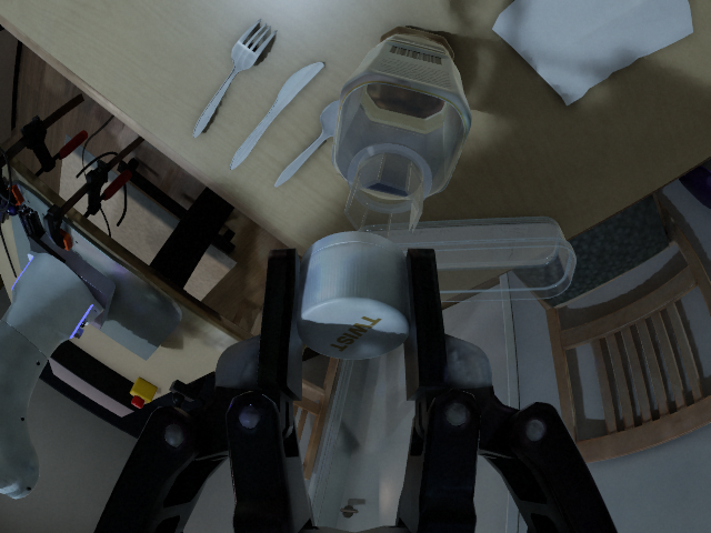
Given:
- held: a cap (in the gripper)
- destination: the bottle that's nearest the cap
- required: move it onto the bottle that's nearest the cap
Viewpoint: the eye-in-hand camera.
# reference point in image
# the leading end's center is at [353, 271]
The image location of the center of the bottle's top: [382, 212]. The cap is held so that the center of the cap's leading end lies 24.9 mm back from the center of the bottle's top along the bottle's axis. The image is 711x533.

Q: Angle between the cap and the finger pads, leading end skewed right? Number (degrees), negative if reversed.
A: 1
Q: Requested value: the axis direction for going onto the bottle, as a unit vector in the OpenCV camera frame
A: [0.18, -0.72, 0.67]
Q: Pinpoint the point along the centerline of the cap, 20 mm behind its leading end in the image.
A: [352, 329]
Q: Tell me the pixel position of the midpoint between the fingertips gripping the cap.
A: [351, 264]
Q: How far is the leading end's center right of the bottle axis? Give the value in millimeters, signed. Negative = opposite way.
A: -4.6
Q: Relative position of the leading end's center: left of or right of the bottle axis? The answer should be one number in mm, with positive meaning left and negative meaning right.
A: 4.6
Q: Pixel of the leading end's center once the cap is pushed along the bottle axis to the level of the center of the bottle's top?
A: [366, 218]
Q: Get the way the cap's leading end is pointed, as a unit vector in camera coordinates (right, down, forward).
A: [0.01, -0.73, 0.68]
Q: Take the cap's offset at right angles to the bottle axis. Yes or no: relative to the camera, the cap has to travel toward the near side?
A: Yes
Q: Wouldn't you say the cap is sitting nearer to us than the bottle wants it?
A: No
